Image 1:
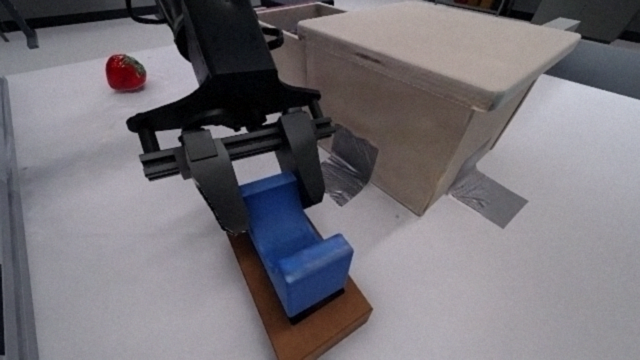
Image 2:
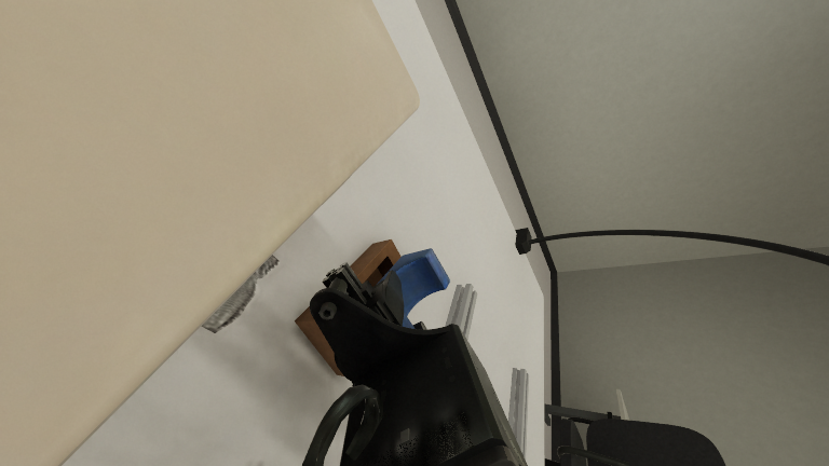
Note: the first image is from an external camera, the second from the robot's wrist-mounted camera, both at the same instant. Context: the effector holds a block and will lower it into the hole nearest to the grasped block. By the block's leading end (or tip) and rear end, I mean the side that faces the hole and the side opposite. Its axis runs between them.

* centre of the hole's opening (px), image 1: (291, 258)
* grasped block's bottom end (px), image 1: (289, 251)
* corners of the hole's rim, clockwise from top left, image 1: (246, 230), (291, 210), (346, 291), (292, 326)
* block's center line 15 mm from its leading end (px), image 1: (289, 233)
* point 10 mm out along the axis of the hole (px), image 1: (290, 249)
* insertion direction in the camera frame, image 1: [-0.02, 0.71, 0.71]
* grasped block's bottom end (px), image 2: (390, 296)
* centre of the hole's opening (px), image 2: (376, 297)
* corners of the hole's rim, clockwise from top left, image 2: (387, 255), (405, 286), (362, 349), (337, 313)
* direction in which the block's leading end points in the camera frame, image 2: [-0.73, 0.23, 0.64]
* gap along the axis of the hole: 11.7 mm
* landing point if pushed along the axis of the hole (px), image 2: (378, 297)
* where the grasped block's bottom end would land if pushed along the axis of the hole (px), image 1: (291, 262)
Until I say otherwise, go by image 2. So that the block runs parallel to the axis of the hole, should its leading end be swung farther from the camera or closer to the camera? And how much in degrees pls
5.8° closer
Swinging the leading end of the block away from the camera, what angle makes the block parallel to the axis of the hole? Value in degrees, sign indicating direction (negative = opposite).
-5.8
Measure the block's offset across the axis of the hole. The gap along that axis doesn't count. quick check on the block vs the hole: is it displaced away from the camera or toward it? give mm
away from the camera, 2.4 mm
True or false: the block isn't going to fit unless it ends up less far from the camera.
True
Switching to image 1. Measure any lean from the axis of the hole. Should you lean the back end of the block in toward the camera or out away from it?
toward
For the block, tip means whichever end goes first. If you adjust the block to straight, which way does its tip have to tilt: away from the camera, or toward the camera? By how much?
Away from the camera, 5.0 degrees
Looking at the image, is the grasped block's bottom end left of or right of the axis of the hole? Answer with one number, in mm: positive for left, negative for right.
0.7
